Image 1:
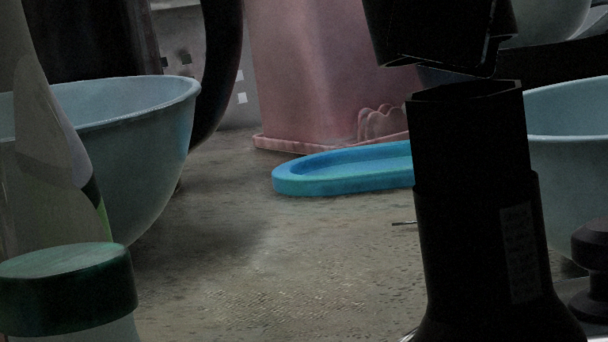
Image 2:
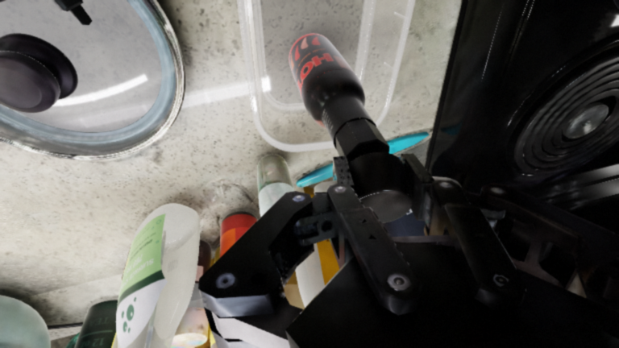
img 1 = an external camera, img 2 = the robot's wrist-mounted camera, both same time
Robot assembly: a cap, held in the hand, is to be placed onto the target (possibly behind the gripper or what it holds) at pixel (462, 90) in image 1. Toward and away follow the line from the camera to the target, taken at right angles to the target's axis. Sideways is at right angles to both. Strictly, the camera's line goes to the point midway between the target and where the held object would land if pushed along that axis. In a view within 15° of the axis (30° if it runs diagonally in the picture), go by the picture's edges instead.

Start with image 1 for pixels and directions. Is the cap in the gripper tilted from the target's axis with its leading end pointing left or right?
right
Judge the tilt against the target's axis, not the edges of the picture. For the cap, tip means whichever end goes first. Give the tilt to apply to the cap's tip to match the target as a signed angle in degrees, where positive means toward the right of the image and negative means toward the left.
-6°
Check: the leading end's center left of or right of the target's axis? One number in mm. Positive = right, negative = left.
-2.2
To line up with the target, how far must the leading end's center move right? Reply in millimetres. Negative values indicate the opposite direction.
2.2
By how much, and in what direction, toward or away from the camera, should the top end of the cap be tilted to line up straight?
12° toward the camera
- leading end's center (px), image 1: (448, 51)
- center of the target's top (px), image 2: (367, 158)
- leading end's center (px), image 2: (372, 172)
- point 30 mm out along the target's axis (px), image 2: (387, 194)
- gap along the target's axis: 9.5 mm
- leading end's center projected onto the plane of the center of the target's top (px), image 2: (367, 161)
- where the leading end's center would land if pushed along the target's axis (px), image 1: (453, 91)
